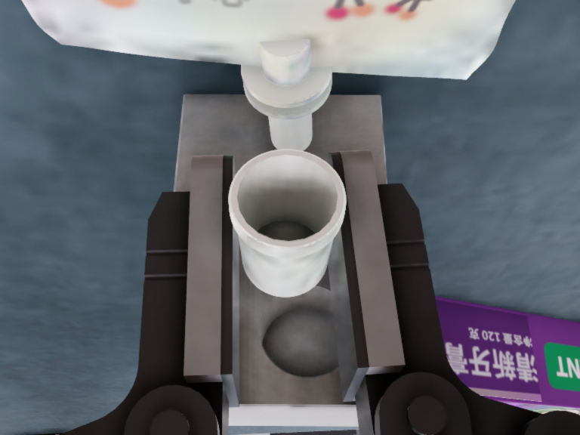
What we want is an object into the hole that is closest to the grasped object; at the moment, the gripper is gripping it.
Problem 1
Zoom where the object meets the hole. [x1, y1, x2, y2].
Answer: [120, 135, 420, 435]
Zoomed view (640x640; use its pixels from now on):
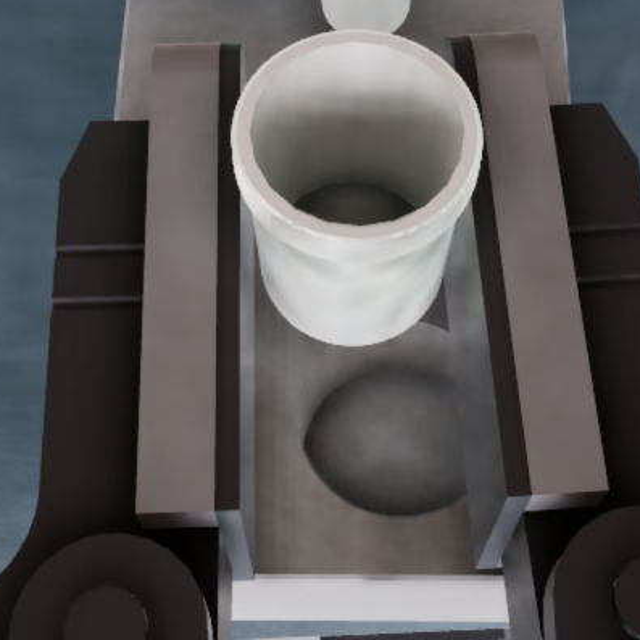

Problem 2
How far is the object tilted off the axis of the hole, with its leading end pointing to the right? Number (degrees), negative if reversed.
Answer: -1

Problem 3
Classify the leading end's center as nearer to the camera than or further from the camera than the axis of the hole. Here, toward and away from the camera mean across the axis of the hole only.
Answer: further

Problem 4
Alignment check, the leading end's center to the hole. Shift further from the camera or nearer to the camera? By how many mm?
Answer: nearer, 5.2 mm

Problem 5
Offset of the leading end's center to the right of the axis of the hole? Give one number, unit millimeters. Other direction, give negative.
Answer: -4.4

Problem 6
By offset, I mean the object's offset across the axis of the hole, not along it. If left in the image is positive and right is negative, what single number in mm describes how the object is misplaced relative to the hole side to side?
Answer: +4.4 mm
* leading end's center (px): [352, 269]
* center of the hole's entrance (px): [399, 414]
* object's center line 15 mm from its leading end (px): [355, 179]
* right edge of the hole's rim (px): [502, 417]
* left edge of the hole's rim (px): [296, 411]
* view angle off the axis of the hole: 19°
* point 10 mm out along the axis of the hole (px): [402, 376]
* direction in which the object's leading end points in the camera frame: [-0.02, 0.49, 0.87]
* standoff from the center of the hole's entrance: 20.3 mm
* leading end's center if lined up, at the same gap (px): [405, 330]
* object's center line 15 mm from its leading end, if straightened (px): [350, 182]
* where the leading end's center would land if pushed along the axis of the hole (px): [353, 359]
